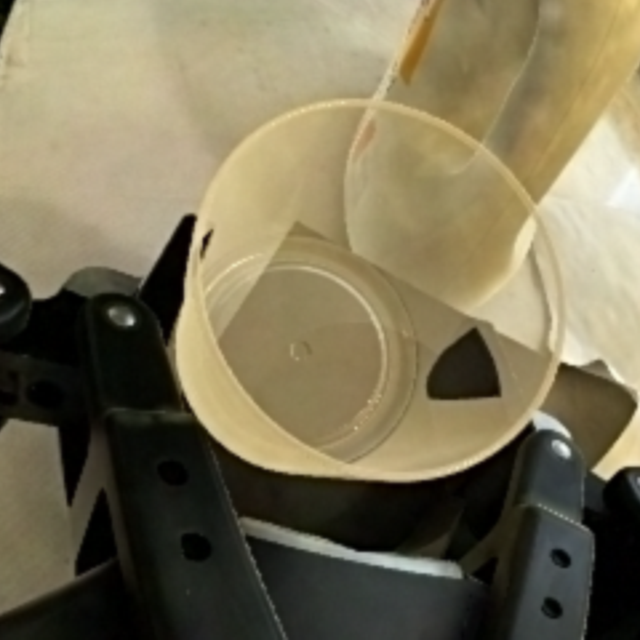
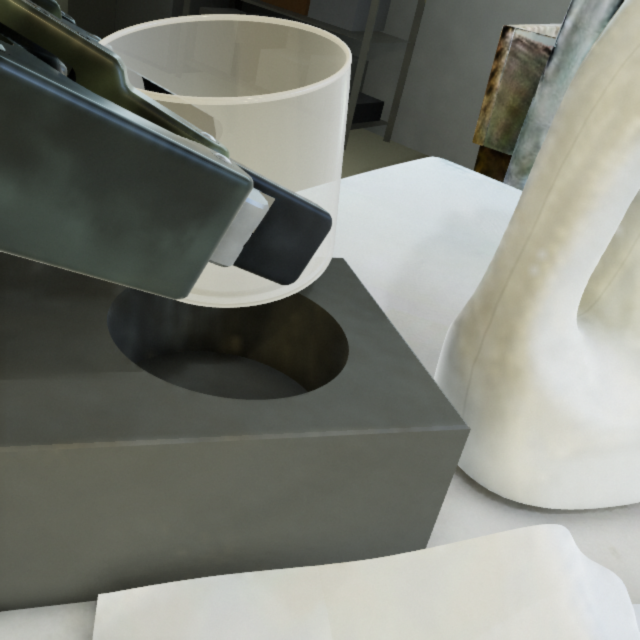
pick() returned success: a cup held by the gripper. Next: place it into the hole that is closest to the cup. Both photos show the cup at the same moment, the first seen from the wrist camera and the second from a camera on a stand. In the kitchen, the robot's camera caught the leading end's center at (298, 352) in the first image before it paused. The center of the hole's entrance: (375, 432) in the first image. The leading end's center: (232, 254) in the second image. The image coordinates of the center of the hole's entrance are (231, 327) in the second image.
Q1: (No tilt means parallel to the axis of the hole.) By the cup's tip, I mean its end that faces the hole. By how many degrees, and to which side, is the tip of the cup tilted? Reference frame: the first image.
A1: 2° to the right
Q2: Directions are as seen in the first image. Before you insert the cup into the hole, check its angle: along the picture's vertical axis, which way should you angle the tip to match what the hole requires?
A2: Down
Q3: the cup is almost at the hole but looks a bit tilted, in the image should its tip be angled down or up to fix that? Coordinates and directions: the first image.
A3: its tip should be angled down.
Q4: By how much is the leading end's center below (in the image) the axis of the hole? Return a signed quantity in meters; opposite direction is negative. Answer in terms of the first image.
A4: -0.0169
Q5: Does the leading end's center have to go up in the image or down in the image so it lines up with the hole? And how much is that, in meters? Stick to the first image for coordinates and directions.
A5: Down, 0.0169 m
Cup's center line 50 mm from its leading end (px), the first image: (379, 288)
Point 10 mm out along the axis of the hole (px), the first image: (392, 420)
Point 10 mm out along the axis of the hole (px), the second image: (237, 295)
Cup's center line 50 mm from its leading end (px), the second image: (224, 88)
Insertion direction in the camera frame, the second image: [-0.20, 0.85, 0.48]
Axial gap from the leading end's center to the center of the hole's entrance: 0.0083 m
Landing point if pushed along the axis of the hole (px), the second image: (228, 278)
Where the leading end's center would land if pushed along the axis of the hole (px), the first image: (288, 365)
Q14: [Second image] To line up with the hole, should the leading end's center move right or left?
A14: Right
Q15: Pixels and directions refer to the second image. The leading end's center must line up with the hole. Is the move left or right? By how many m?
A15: Right, 0.0032 m
